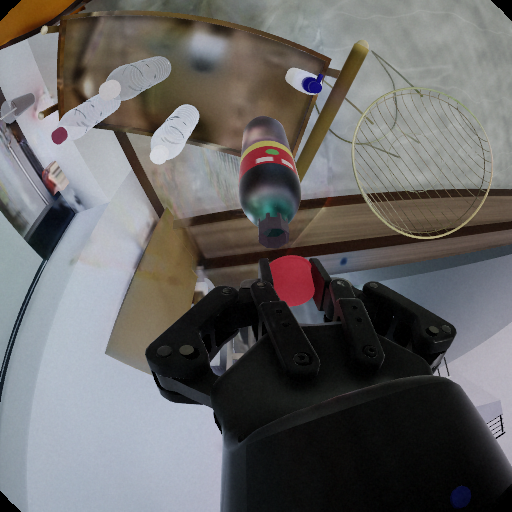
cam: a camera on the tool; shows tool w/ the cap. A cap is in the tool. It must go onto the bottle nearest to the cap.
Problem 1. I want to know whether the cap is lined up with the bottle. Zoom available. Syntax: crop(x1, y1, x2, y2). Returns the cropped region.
crop(200, 180, 330, 310)
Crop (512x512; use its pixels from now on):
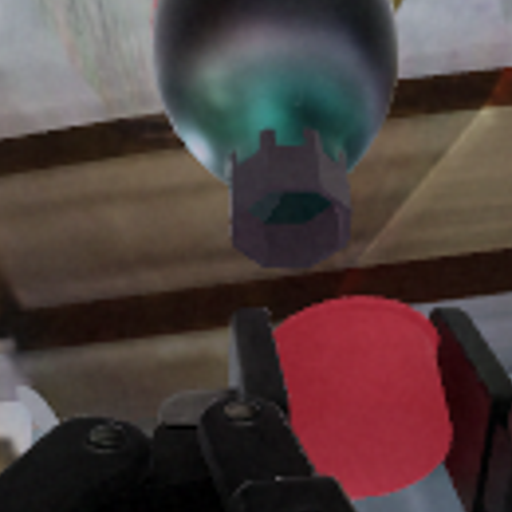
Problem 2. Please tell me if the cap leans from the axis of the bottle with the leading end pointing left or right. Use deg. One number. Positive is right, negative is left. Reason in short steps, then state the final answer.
Leading end at [350, 358]
20 mm back along its center line: [363, 450]
If it were straight, that would be at [361, 455]
The difference has a component of 2.2 px right
At about 5.99 px/mm, that's 2.2 / 5.99 = 0.4 mm
Its rear end leans asin(0.4 / 20) = 1° that way, so its leading end points left
Final answer: -1
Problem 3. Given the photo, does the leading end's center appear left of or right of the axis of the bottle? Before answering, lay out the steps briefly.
Leading end at [350, 358], bottle at [290, 229]
Gap along the axis ≈ 33.7 mm
Pushed straight on, it lands at [332, 222]
Its miss has a component of 42.0 px right
Scale that way ≈ 4.94 px/mm
Offset = 42.0 / 4.94 = 8.5 mm
Final answer: right
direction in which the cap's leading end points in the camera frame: [-0.03, -0.72, 0.69]
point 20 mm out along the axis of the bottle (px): [297, 306]
